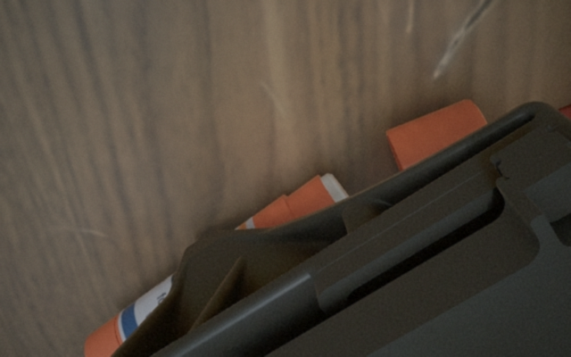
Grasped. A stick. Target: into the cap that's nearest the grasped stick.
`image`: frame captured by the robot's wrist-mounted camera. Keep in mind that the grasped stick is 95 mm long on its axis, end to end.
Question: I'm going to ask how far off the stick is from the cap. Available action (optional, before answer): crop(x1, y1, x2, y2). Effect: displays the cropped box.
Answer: crop(300, 100, 460, 260)
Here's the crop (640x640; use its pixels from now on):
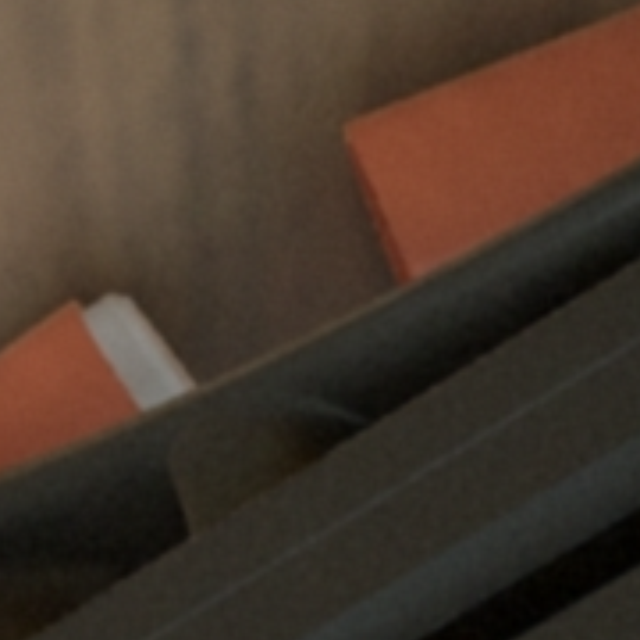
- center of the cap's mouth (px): (406,285)
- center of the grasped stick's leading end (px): (197,395)
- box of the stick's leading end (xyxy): [119, 286, 277, 507]
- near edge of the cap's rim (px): (413,281)
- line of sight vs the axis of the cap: 88°
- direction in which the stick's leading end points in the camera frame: [0.81, -0.58, -0.11]
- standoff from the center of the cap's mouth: 18 mm
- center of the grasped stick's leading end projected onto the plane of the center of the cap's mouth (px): (415,310)

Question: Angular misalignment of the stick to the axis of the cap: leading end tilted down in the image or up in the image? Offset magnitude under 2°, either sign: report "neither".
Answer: up

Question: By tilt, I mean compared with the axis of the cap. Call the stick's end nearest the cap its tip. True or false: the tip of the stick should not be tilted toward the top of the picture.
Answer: True

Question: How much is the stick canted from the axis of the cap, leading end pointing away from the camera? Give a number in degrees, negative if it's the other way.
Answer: 1

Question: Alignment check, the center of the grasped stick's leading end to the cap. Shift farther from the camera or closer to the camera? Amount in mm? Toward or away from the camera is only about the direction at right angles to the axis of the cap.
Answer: Can't tell exactly from this view: probably between 17 mm closer and 9 mm farther. I'd look again from closer, or from another side.

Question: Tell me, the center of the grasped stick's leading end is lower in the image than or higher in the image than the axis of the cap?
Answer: lower

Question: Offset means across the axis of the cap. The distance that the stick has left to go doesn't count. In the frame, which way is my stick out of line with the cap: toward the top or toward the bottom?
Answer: bottom
